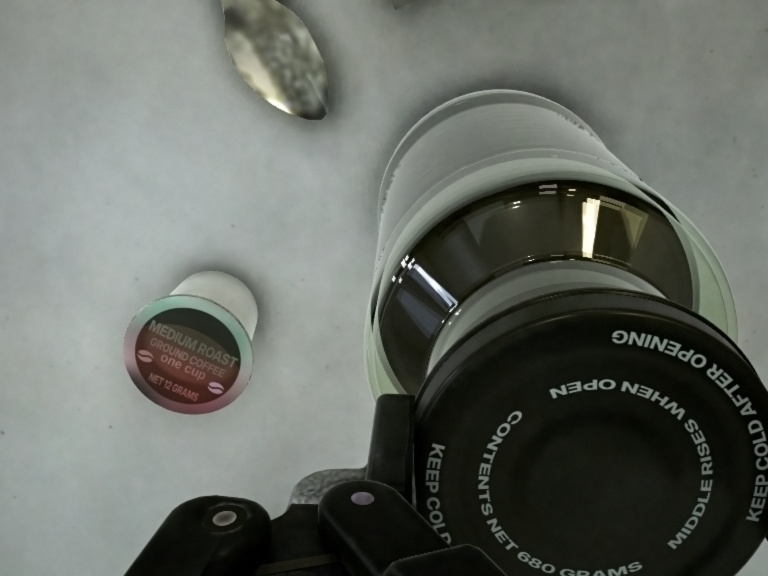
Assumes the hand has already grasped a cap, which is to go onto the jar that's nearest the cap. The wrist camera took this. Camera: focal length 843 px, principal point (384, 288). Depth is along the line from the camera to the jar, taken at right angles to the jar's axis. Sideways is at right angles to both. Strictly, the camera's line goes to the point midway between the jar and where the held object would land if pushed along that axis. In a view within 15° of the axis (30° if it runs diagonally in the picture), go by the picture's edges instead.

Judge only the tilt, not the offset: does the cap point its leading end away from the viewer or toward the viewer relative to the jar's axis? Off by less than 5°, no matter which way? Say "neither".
neither

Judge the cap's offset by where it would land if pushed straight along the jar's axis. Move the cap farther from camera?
Yes

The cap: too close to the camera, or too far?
Too close

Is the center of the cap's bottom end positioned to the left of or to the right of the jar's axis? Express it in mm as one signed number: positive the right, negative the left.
-0.2
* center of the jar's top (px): (571, 416)
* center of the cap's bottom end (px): (584, 456)
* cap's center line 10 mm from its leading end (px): (595, 486)
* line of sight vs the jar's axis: 31°
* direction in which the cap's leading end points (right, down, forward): [0.04, -0.34, 0.94]
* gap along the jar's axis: 19.8 mm
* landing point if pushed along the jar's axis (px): (566, 405)
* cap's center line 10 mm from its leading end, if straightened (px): (595, 486)
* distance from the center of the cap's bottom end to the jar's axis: 2.9 mm
